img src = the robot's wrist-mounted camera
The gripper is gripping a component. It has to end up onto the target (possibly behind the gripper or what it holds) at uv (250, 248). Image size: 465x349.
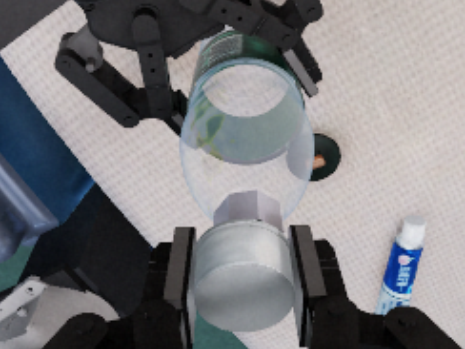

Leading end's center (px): (242, 257)
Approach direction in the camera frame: [-0.06, -0.36, 0.93]
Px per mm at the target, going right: 2.8
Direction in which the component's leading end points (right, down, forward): [-0.06, -0.37, 0.93]
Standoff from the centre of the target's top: 7 mm
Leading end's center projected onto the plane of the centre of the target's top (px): (242, 245)
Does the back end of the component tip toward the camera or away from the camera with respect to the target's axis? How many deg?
Away, 0.5°
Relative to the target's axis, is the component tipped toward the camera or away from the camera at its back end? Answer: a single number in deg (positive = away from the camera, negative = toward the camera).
+0.5
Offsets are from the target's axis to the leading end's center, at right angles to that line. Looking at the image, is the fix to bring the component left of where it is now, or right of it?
The fix is to bring it right.
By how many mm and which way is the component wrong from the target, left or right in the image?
3 mm left
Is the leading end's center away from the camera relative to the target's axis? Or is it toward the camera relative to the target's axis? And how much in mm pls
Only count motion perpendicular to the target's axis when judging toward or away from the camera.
Toward, 2 mm
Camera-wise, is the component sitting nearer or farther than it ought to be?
nearer
